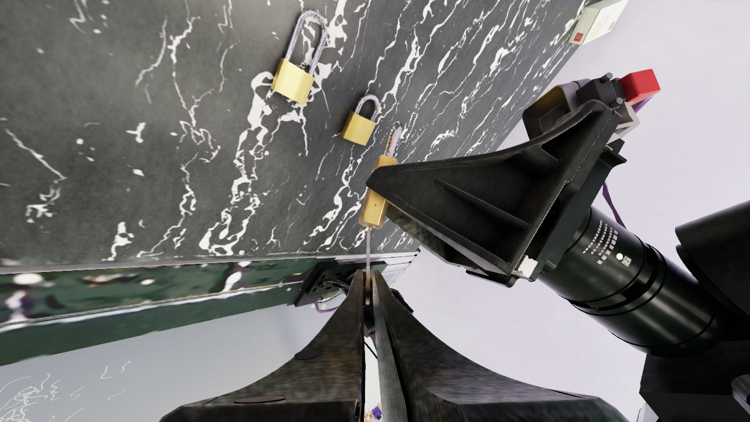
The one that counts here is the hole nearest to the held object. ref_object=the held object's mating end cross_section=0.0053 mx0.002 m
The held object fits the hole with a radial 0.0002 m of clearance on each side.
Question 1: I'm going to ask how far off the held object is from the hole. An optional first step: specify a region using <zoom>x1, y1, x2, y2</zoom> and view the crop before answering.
<zoom>300, 210, 400, 310</zoom>
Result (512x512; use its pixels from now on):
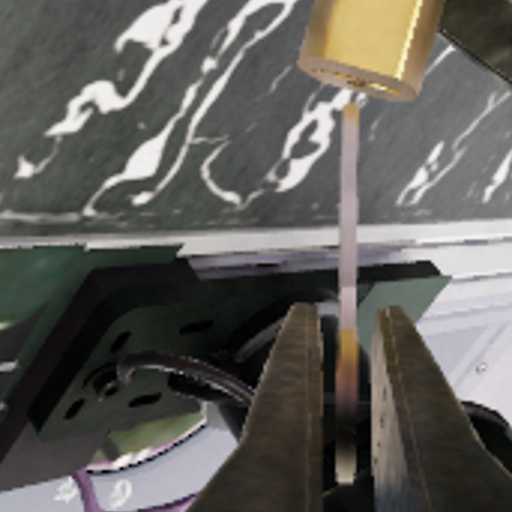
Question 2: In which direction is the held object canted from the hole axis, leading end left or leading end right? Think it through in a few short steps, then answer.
Leading end at (350, 103)
30 mm back along its center line: (346, 370)
If it were straight, that would be at (278, 358)
The difference has a component of 68.1 px right
At about 8.85 px/mm, that's 68.1 / 8.85 = 7.7 mm
Its tail end leans asin(7.7 / 30) = 15° that way, so its leading end points left
Answer: left
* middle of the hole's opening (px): (356, 84)
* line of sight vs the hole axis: 87°
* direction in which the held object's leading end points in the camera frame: [0.01, -0.99, 0.17]
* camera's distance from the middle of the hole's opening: 14.9 cm
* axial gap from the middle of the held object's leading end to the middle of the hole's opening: 2.9 mm
